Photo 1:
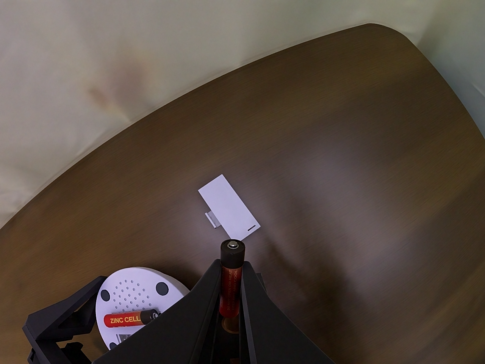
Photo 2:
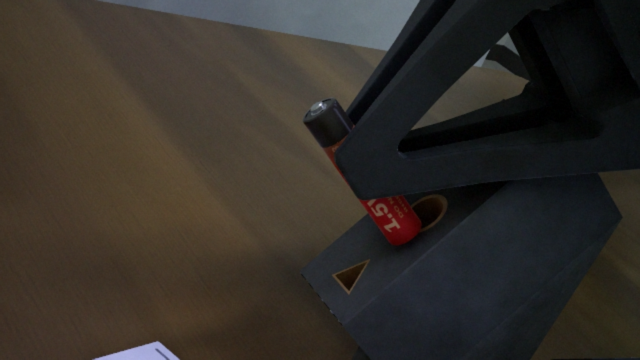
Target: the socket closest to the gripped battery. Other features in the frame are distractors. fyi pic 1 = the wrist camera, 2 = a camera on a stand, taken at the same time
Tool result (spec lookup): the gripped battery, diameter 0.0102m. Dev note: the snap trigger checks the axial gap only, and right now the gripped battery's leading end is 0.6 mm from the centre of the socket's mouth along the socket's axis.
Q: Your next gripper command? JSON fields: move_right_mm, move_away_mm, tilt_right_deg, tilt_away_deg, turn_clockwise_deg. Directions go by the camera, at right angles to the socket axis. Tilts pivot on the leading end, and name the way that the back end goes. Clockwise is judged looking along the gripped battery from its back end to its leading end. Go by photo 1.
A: {"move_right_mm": 3.0, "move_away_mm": -7.4, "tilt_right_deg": -6, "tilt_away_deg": 2, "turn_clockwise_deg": 0}
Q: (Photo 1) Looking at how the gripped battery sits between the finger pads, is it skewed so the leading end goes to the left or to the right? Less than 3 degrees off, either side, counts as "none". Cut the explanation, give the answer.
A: none
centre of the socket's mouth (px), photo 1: [236, 322]
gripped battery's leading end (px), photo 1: [229, 311]
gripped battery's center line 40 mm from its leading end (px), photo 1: [232, 251]
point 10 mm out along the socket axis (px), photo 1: [235, 309]
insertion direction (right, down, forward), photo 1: [0.03, 0.94, 0.33]
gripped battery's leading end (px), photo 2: [406, 233]
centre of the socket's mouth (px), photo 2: [423, 213]
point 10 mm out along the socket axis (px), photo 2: [405, 188]
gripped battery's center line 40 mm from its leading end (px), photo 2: [325, 118]
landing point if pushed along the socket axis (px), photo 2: [407, 235]
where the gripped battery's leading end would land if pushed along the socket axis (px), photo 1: [229, 311]
